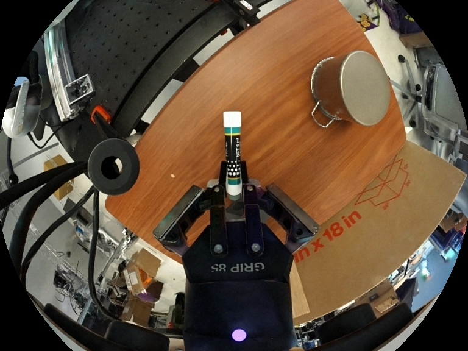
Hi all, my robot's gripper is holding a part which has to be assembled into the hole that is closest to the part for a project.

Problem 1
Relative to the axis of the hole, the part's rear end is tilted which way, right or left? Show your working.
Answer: Leading end at (234, 200)
50 mm back along its center line: (233, 160)
If it were straight, that would be at (217, 165)
The difference has a component of 16.0 px right
At about 0.91 px/mm, that's 16.0 / 0.91 = 17.6 mm
Its rear end leans asin(17.6 / 50) = 21° that way, so its leading end points left
=> Right
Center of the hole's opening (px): (239, 205)
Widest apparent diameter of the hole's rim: 14 px
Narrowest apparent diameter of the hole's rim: 8 px
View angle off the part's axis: 61°
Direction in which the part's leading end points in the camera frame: [0.03, 0.94, 0.35]
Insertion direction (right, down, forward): [0.36, 0.84, 0.40]
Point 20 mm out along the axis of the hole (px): (233, 194)
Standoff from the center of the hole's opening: 17.9 mm
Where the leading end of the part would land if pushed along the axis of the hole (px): (239, 211)
